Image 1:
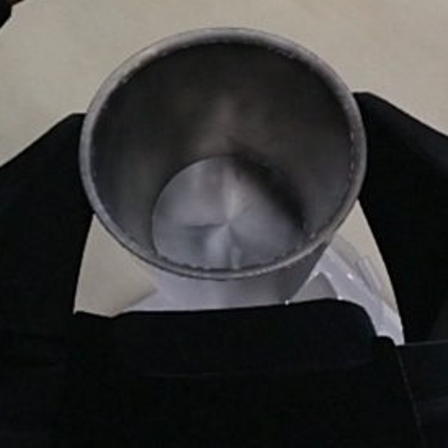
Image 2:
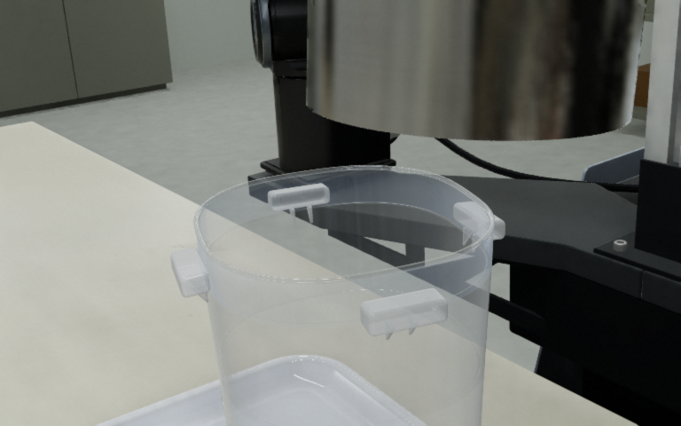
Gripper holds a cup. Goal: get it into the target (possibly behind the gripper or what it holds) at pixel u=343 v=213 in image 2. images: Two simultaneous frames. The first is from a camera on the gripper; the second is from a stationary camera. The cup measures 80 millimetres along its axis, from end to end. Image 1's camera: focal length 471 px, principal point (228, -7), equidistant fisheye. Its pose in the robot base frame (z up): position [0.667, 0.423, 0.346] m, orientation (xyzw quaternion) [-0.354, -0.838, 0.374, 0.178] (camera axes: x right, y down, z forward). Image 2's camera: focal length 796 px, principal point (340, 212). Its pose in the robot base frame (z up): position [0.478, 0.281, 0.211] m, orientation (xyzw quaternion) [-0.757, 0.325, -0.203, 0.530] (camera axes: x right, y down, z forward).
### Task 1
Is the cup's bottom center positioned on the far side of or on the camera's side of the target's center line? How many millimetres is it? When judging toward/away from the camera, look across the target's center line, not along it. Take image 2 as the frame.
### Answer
22.0 mm to the camera's side
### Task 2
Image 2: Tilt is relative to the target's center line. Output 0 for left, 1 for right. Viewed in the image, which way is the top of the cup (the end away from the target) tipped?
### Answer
1
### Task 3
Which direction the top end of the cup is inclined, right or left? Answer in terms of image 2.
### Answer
It is inclined to the right.
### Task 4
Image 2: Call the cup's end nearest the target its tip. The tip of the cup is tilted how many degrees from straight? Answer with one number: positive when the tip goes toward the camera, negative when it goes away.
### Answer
+3°
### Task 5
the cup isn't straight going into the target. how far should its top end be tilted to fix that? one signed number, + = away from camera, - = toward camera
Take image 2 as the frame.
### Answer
-3°
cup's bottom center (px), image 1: (229, 233)
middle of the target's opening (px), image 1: (293, 305)
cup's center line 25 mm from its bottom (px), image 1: (227, 212)
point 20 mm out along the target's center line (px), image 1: (300, 296)
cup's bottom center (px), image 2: (464, 104)
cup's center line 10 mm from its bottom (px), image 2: (467, 58)
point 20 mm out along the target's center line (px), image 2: (341, 139)
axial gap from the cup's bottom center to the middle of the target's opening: 33.7 mm
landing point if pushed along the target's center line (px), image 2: (461, 245)
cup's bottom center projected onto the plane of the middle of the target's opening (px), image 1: (226, 258)
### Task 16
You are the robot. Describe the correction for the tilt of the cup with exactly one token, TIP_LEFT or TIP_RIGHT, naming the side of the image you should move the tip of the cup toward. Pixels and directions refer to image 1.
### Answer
TIP_LEFT
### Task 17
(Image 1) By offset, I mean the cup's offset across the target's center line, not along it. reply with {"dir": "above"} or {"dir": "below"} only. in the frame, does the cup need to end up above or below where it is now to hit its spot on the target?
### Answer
{"dir": "below"}
